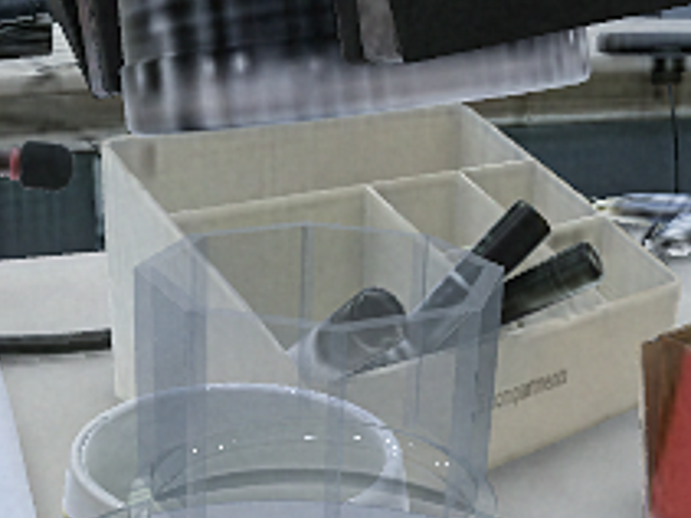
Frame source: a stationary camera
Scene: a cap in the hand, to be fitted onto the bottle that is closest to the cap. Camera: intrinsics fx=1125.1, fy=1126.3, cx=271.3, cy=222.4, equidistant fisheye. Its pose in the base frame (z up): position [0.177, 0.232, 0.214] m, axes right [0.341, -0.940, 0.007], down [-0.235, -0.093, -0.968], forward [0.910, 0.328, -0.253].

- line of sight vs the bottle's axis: 73.2°
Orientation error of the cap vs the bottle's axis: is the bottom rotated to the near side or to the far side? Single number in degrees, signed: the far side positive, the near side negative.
-6.4
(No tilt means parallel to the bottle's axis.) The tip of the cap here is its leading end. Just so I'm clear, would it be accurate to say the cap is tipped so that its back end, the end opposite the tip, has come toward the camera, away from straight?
No
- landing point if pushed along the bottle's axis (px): (356, 265)
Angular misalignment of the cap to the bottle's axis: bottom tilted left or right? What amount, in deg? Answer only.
right, 8.3°
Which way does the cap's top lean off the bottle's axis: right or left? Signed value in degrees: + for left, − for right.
8.3
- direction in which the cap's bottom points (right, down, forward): [0.13, 0.98, 0.13]
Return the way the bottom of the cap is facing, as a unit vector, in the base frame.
[-0.07, -0.17, -0.98]
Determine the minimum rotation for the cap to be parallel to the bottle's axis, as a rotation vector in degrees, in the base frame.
[10, -4, 0]
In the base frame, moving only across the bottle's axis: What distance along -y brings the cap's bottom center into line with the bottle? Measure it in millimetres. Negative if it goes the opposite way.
-2
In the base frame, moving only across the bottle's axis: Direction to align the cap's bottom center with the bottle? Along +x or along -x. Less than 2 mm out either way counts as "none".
none
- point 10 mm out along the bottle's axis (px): (325, 126)
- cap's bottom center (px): (360, 104)
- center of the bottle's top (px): (322, 266)
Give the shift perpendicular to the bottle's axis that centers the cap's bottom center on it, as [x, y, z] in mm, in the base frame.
[-1.1, 2.1, 0.0]
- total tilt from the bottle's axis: 10.4°
